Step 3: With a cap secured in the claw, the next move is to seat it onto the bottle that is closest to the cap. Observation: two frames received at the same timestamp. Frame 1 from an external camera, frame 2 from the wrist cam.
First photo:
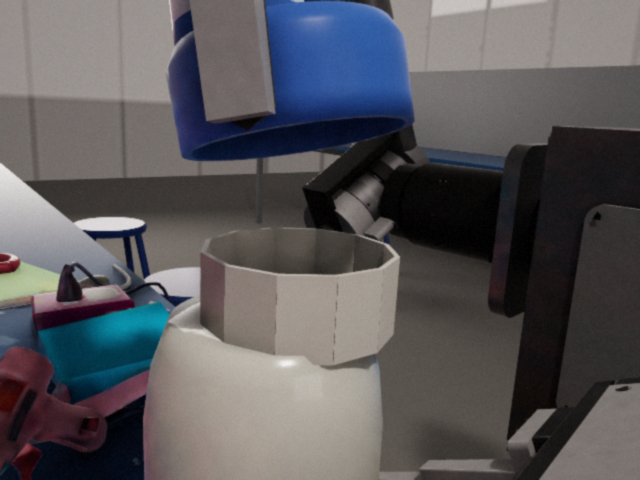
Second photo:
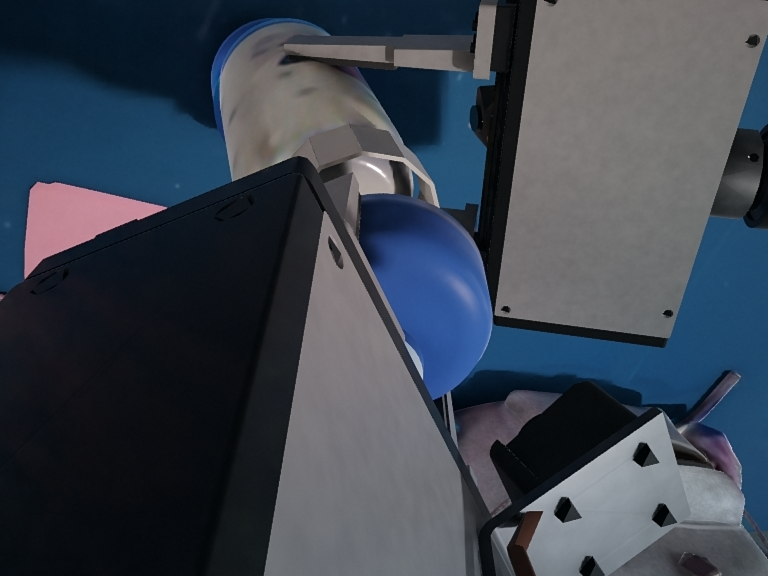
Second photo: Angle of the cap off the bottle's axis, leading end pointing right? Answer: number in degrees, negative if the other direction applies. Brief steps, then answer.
Leading end at (383, 283)
10 mm back along its center line: (382, 302)
If it were straight, that would be at (391, 302)
The difference has a component of 8.5 px left
At about 3.47 px/mm, that's 8.5 / 3.47 = 2.4 mm
Its back end leans asin(2.4 / 10) = 14° that way, so its leading end points right
So: 14

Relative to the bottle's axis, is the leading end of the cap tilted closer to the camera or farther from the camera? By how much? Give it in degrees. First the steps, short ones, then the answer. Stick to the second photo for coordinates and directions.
Leading end at (383, 283)
10 mm back along its center line: (382, 302)
If it were straight, that would be at (391, 302)
The difference has a component of 2.6 px closer to the camera
At about 2.71 px/mm, that's 2.6 / 2.71 = 1.0 mm
Its back end leans asin(1.0 / 10) = 6° that way, so its leading end points farther from the camera
So: Farther, 6 degrees

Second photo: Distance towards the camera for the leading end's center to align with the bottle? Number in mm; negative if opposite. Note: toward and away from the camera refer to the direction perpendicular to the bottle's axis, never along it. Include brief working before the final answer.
The second photo: leading end at (383, 283), bottle at (363, 228)
The first photo: leading end at (298, 141), bottle at (300, 247)
Let g be the gap along the axis, d the offset away from the second photo's camera, and s the offset to the right in the second photo
s ≈ -0.7 mm
In the second photo it looks 17.5 mm out along the axis: 0.54 g + 0.84 d = 17.5
In the first photo it looks 27.6 mm out along the axis: 0.97 g - 0.23 d - 0.09 s = 27.6
Solving: g = 28.9 mm, d = 2.2 mm
So: 2.2
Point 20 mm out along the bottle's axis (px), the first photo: (303, 175)
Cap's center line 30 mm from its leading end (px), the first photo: (280, 24)
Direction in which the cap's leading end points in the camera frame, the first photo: [0.15, 0.99, 0.05]
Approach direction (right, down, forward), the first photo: [-0.05, 0.97, 0.23]
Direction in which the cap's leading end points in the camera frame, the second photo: [0.03, -0.57, 0.82]
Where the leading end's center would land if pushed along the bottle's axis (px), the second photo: (363, 234)
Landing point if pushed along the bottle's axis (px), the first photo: (294, 249)

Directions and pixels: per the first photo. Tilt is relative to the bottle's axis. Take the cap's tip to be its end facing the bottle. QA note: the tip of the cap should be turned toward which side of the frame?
Left

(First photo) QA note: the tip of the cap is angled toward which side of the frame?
Right
